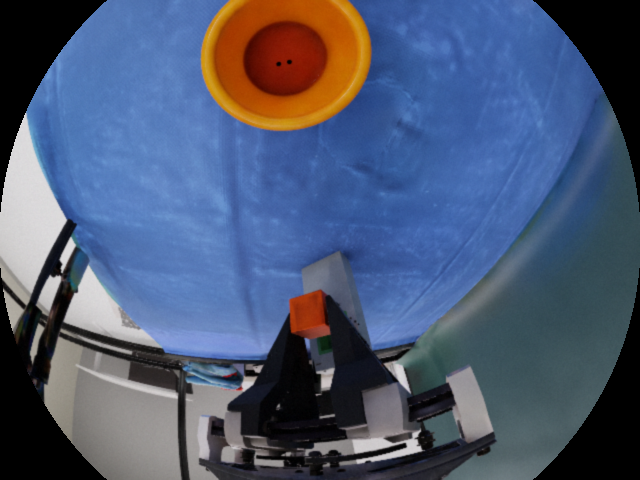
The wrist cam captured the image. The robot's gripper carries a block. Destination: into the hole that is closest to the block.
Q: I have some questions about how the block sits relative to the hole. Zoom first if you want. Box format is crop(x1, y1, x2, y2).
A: crop(270, 250, 390, 370)
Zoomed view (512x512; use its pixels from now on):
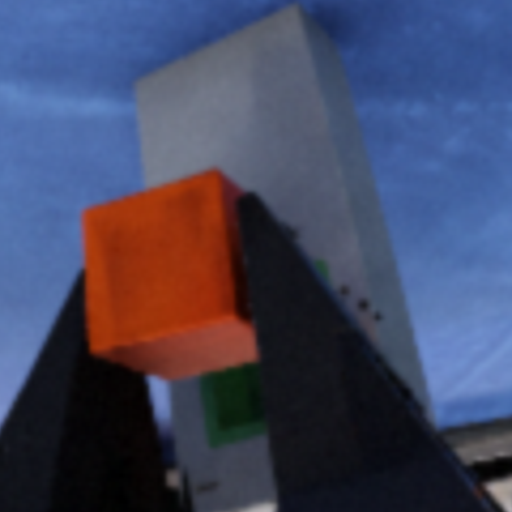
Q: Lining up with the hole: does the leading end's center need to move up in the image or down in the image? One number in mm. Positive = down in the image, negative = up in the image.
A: 5.3
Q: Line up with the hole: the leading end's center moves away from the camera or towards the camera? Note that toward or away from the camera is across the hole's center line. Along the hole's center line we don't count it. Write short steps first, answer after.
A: Leading end at (222, 300), hole at (267, 354)
Gap along the axis ≈ 27.5 mm
Pushed straight in, it lands at (292, 337)
Its miss has a component of 14.4 px towards the camera
Scale that way ≈ 4.32 px/mm
Offset = 14.4 / 4.32 = 3.3 mm
=> away
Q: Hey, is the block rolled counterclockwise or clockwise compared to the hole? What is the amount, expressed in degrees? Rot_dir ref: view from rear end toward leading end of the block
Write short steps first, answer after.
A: Across its leading end, its midline runs from (213, 235) to (230, 368)
Matched to the hole, that would run from (210, 236) to (234, 367)
So it's rolled about 3° clockwise
=> clockwise, 3°
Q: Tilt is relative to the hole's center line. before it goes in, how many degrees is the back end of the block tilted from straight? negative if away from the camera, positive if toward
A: +5°
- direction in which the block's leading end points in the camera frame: [0.44, 0.54, 0.72]
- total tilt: 5°
